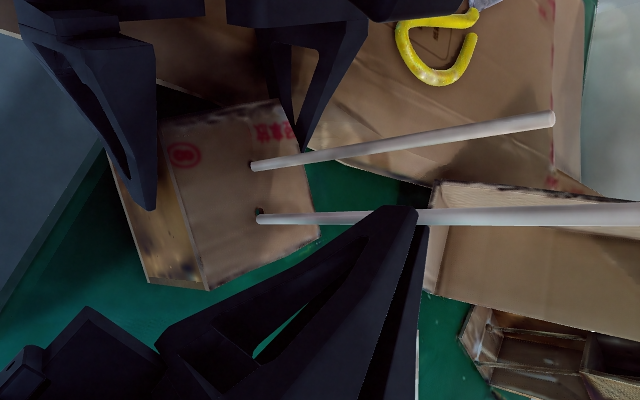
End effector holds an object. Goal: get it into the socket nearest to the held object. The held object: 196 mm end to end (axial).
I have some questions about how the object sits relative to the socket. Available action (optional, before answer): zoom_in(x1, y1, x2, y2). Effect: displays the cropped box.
zoom_in(240, 170, 340, 270)
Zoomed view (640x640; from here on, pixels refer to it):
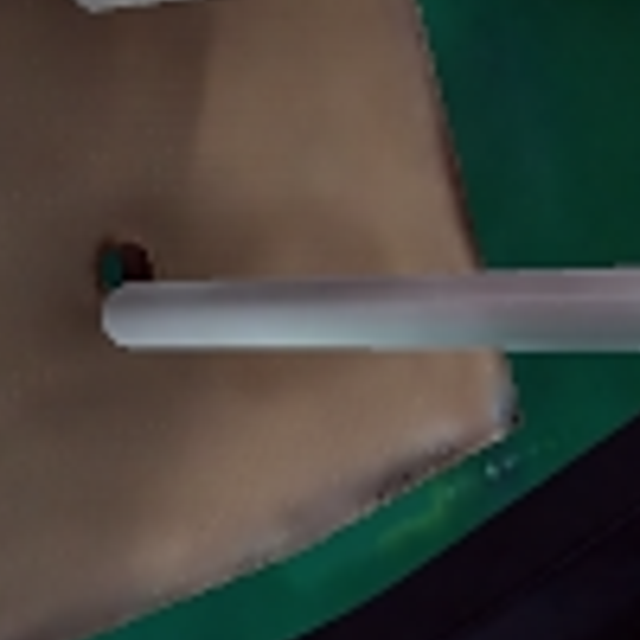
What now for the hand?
Tilt the object's tail end 7° away from the camera, pivoting on its leading end. Shift the object 3 mm up in the image and 1 mm away from the camera. Then push it straight in.
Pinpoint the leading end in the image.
(125, 315)
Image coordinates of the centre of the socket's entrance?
(127, 271)
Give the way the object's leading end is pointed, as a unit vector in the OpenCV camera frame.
[-0.57, 0.04, 0.82]
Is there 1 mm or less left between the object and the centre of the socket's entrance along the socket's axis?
yes
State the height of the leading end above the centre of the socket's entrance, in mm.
1 mm
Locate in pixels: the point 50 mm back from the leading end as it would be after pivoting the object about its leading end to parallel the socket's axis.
(576, 309)
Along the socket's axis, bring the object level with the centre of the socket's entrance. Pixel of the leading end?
(119, 315)
